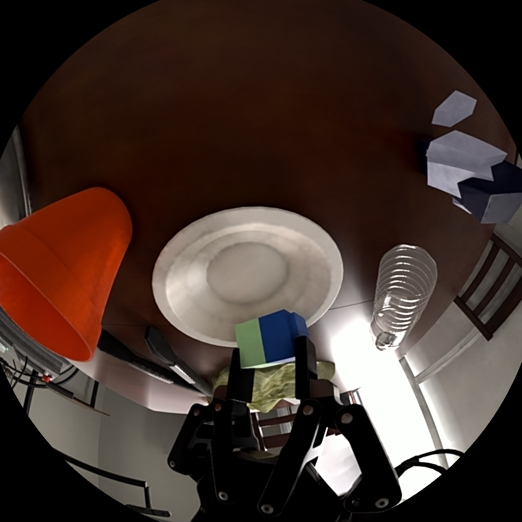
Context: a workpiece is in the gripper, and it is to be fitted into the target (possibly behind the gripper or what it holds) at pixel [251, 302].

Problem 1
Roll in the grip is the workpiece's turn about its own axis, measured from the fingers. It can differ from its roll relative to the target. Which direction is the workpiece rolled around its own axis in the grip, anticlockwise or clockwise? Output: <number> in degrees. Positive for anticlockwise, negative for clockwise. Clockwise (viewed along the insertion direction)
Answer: -2
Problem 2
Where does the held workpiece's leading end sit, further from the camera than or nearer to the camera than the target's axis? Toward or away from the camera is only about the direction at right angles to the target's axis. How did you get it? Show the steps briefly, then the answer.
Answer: Leading end at (268, 321), target at (251, 302)
Gap along the axis ≈ 8.9 mm
Pushed straight in, it lands at (266, 312)
Its miss has a component of 12.7 px further from the camera
Scale that way ≈ 0.83 px/mm
Offset = 12.7 / 0.83 = 15.3 mm
So: Further
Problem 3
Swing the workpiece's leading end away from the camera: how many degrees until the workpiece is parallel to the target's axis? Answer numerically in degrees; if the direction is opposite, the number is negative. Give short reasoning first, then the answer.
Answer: Leading end at (268, 321)
30 mm back along its center line: (276, 361)
If it were straight, that would be at (276, 358)
The difference has a component of 4.7 px further from the camera
At about 0.54 px/mm, that's 4.7 / 0.54 = 8.7 mm
Its tail end leans asin(8.7 / 30) = 17° that way, so its leading end points nearer to the camera
So: 17
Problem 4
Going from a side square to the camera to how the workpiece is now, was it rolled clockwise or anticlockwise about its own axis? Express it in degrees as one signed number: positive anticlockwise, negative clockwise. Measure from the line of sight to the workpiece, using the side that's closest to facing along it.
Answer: 24
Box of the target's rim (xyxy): [162, 220, 334, 343]
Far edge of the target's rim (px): (260, 342)
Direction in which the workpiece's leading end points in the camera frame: [-0.16, -0.81, 0.57]
